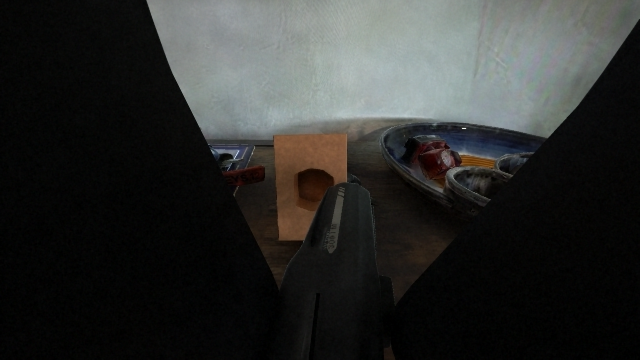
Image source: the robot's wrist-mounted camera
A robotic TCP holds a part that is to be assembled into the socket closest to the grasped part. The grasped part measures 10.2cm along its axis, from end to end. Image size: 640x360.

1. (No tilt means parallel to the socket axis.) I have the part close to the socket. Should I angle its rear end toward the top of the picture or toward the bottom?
Top
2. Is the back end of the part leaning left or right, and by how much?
Left, 9°
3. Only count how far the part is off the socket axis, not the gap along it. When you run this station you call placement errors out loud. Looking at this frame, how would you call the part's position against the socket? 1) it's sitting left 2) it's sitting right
2
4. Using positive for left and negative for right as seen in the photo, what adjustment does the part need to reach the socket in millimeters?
+21.4 mm
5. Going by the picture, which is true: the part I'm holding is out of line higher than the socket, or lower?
lower
